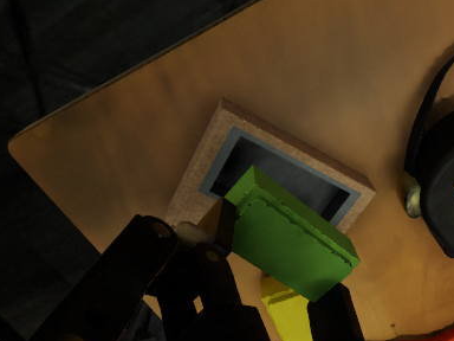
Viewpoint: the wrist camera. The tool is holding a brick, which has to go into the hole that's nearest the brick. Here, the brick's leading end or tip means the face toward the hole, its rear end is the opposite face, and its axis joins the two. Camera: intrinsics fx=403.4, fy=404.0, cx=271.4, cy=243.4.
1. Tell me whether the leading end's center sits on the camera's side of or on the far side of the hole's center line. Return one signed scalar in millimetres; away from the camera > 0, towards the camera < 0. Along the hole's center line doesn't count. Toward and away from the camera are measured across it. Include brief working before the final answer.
Leading end at [282, 227], hole at [281, 192]
Gap along the axis ≈ 22.3 mm
Pushed straight in, it lands at [278, 204]
Its miss has a component of 11.3 px away from the camera
Scale that way ≈ 1.69 px/mm
Offset = 11.3 / 1.69 = 6.7 mm
Answer: 6.7
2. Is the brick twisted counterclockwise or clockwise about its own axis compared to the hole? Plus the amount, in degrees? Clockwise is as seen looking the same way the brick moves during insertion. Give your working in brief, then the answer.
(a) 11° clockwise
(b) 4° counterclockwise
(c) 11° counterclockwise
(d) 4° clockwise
Across its leading end, its midline runs from [261, 248] to [304, 204]
Matched to the hole, that would run from [266, 251] to [299, 201]
So it's rolled about 11° clockwise
Answer: a
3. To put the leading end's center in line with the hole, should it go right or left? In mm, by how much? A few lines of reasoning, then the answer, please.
Leading end at [282, 227], hole at [281, 192]
Gap along the axis ≈ 22.3 mm
Pushed straight in, it lands at [278, 204]
Its miss has a component of 4.8 px left
Scale that way ≈ 1.91 px/mm
Offset = 4.8 / 1.91 = 2.5 mm
Answer: right, 2.5 mm
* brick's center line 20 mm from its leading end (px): [287, 250]
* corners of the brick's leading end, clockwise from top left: [252, 163], [350, 239], [307, 279], [209, 213]
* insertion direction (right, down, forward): [-0.07, -0.56, 0.82]
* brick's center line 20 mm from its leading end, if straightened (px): [287, 251]
